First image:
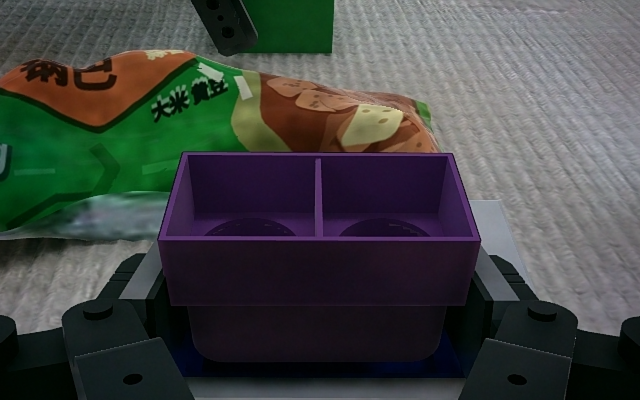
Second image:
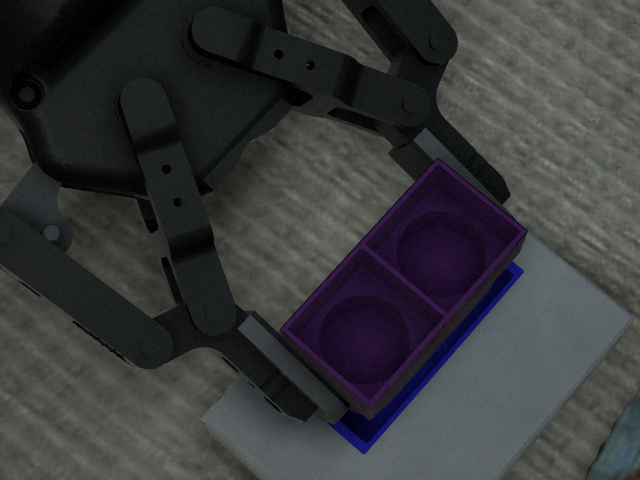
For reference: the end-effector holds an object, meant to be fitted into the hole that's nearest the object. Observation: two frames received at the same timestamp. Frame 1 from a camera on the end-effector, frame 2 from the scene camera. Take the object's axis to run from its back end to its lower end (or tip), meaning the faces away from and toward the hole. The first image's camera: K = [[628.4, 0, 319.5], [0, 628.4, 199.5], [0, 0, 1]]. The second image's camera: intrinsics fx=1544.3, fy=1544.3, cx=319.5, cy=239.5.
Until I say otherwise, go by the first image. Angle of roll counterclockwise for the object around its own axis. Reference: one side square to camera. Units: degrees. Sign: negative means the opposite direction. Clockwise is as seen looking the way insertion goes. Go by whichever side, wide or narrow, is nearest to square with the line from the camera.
1.5
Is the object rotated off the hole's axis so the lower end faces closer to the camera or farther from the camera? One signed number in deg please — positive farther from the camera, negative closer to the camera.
-0.4
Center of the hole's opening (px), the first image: (322, 318)
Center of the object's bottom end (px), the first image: (316, 317)
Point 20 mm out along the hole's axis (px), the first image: (325, 260)
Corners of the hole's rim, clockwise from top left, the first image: (202, 270), (438, 273), (462, 373), (184, 371)
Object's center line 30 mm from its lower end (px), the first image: (318, 225)
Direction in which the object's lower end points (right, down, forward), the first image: [-0.02, 0.79, 0.61]
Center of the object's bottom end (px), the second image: (400, 316)
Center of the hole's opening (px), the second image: (397, 321)
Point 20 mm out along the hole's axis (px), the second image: (398, 304)
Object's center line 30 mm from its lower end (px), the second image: (403, 288)
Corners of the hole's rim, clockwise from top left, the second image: (427, 204), (514, 275), (367, 444), (279, 368)
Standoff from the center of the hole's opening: 1 mm
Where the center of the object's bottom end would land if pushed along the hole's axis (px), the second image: (400, 316)
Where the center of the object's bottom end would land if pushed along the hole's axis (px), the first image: (316, 319)
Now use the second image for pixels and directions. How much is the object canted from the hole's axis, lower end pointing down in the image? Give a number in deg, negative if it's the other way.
0.4
